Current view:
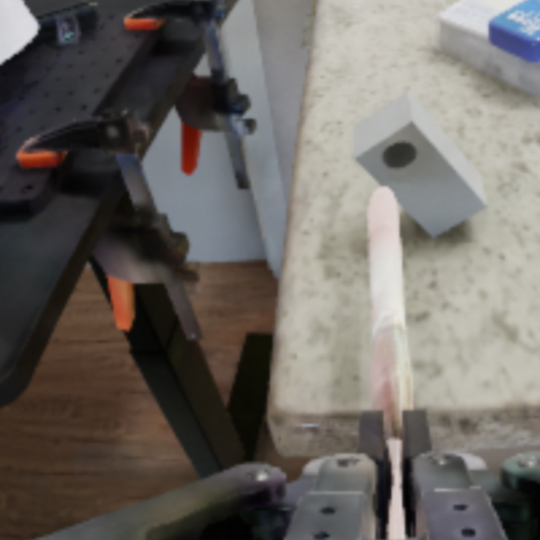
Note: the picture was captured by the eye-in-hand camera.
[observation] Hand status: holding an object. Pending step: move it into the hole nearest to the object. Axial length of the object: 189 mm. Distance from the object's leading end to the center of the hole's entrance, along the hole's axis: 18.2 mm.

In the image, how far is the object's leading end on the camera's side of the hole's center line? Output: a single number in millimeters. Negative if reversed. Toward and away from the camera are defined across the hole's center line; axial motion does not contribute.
-4.3
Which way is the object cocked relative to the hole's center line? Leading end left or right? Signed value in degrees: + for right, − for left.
+0.7
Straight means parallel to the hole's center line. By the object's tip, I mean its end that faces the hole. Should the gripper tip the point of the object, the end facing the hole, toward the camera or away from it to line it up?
Toward the camera
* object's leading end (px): [382, 192]
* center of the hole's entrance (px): [399, 155]
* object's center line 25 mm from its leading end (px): [383, 232]
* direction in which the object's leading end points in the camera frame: [-0.02, -0.67, 0.75]
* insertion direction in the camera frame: [-0.03, -0.70, 0.72]
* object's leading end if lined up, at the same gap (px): [402, 182]
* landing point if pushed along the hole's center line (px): [380, 165]
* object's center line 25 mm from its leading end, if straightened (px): [384, 234]
